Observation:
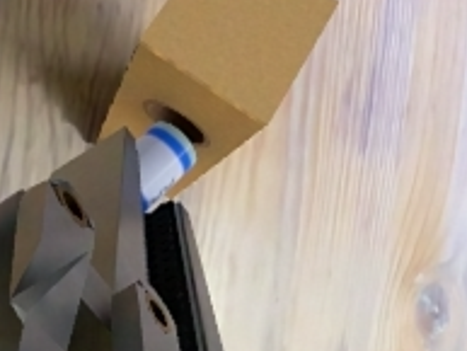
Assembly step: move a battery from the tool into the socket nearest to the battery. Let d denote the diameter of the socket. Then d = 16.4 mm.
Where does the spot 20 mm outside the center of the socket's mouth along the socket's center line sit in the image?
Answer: (132,190)
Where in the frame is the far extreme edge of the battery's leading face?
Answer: (169,151)
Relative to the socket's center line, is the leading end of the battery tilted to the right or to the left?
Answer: Right
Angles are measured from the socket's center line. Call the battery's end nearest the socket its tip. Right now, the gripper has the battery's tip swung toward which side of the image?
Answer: Right
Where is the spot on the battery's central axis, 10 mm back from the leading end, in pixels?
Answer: (149,168)
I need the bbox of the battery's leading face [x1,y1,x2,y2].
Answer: [155, 120, 197, 163]
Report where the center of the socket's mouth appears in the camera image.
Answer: (176,124)
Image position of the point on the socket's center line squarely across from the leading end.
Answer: (170,133)
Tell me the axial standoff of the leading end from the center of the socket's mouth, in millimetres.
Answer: 2.9 mm
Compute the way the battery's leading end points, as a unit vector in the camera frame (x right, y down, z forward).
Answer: [0.67, -0.62, 0.41]
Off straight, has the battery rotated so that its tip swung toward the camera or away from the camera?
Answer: Away from the camera
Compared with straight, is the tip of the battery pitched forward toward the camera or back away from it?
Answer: The tip is pitched back away from the camera.
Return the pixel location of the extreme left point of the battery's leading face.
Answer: (156,123)
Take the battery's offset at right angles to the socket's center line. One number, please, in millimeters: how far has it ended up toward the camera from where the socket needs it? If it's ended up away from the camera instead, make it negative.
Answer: -3.2 mm
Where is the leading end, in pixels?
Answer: (176,142)
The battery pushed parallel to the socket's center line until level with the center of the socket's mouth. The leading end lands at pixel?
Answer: (182,133)
